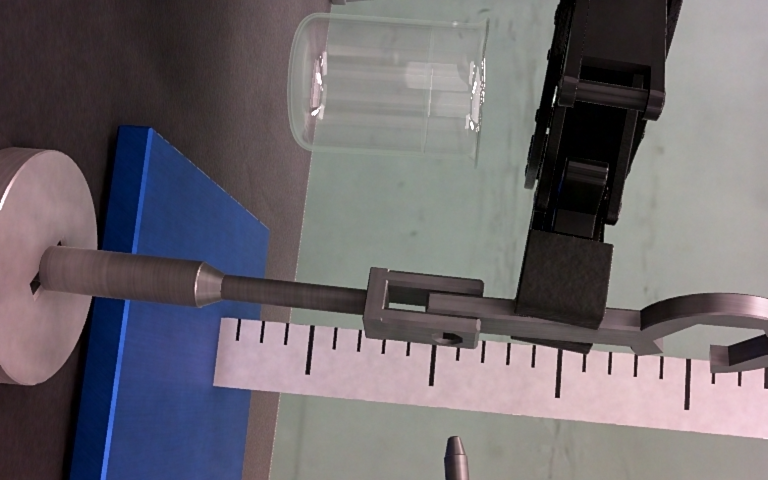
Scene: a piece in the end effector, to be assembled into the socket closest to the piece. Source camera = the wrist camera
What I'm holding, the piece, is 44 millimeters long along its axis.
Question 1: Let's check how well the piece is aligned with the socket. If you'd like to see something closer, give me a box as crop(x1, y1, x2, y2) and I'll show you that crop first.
crop(370, 280, 570, 480)
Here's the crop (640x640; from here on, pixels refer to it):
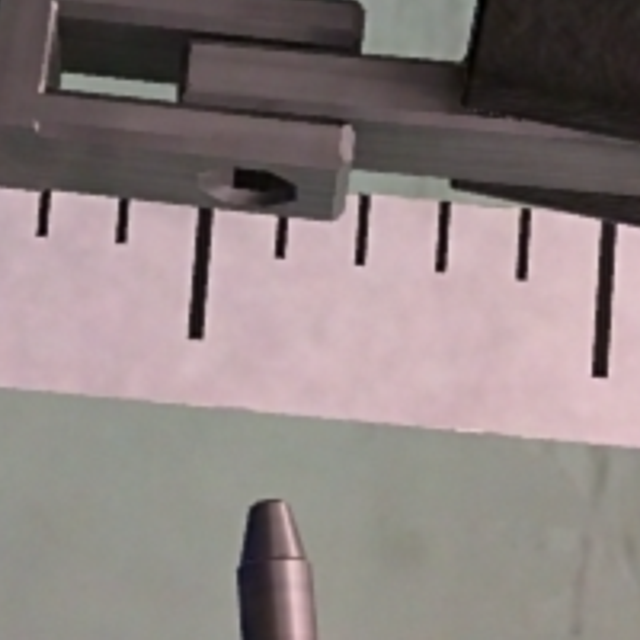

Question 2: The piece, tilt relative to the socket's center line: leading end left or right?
Left

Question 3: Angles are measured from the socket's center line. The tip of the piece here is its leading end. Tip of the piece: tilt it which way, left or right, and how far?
10.3° to the right

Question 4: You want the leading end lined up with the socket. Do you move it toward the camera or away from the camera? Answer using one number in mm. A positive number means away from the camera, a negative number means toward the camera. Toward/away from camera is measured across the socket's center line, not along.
0

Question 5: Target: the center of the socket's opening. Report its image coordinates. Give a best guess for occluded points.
(247, 185)

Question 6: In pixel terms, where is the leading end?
(268, 503)

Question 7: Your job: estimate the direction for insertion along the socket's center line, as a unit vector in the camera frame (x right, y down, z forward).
[0.14, -0.88, 0.46]

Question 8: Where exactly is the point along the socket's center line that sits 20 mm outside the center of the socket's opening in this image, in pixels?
(216, 463)

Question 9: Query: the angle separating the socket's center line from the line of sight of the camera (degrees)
68.6

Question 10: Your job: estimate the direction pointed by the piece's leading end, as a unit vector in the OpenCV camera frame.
[-0.04, -0.89, 0.46]

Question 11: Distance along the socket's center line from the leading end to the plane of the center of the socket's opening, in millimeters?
22 mm

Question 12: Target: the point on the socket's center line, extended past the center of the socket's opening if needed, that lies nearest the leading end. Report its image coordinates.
(213, 497)

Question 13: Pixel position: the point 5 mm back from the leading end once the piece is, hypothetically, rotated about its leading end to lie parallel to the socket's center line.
(261, 578)
